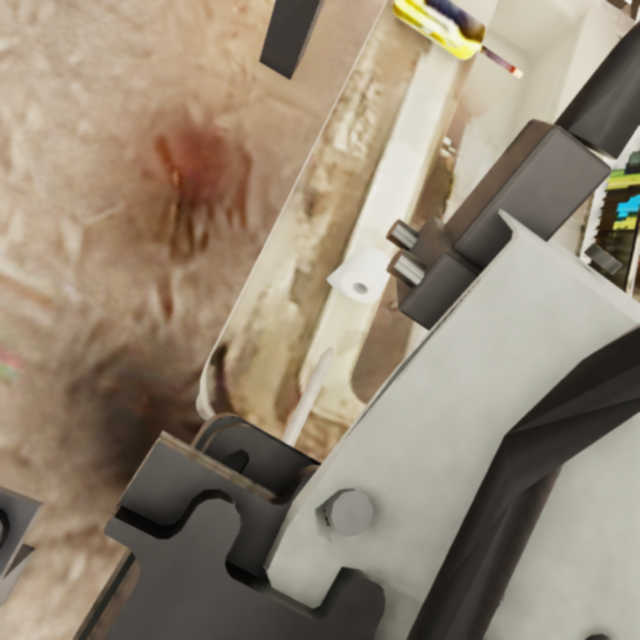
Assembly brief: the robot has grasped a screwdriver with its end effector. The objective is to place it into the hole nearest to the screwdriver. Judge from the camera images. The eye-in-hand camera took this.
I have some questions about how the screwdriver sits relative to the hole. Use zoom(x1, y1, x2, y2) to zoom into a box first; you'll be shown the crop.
zoom(200, 190, 410, 400)
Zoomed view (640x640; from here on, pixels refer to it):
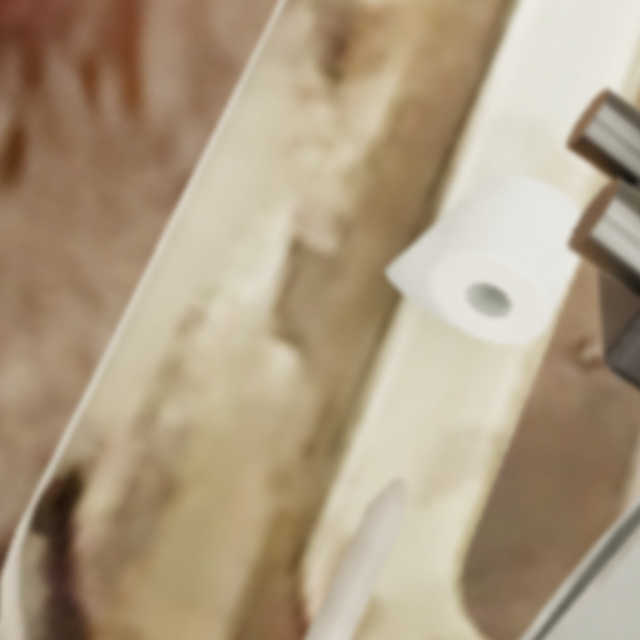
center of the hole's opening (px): (488, 300)
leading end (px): (401, 479)
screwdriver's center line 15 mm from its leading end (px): (359, 570)
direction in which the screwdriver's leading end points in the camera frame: [0.38, -0.76, 0.53]
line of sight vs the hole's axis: 52 deg
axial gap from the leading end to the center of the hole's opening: 31.4 mm
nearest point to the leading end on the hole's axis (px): (406, 466)
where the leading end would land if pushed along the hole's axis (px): (482, 314)
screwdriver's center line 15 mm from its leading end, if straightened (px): (358, 568)
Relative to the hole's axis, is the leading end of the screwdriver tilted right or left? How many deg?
left, 1 deg
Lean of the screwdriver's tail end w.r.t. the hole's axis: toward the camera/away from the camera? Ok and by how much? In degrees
away, 1 deg
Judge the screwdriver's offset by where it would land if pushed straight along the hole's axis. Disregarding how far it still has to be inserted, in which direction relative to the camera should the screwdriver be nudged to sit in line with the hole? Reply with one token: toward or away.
toward
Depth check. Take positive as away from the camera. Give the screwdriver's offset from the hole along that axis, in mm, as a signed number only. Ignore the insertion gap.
+3.5
